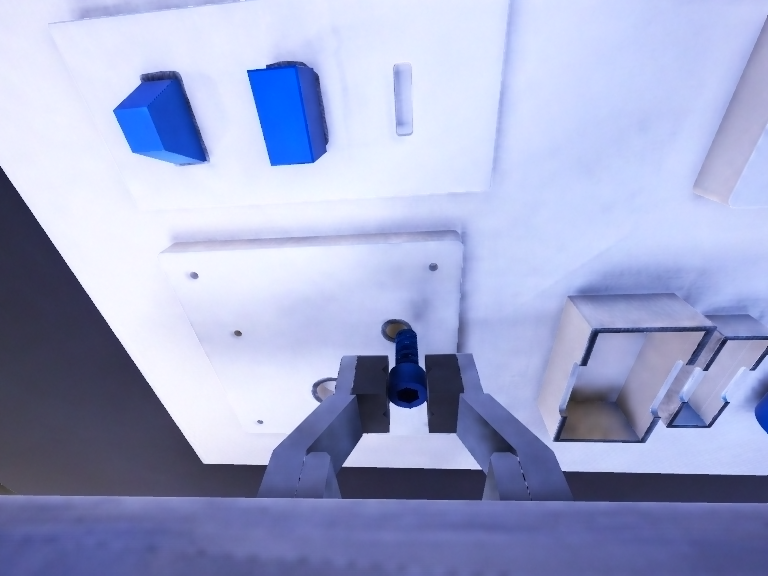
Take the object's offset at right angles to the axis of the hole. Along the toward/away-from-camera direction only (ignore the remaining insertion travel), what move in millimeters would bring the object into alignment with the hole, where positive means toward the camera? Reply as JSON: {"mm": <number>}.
{"mm": -4.0}
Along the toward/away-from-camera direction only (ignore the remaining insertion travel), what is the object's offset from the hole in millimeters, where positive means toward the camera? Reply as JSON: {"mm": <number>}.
{"mm": 4.0}
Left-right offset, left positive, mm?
-3.6 mm
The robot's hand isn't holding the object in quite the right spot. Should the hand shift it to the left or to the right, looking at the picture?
It should shift it to the left.
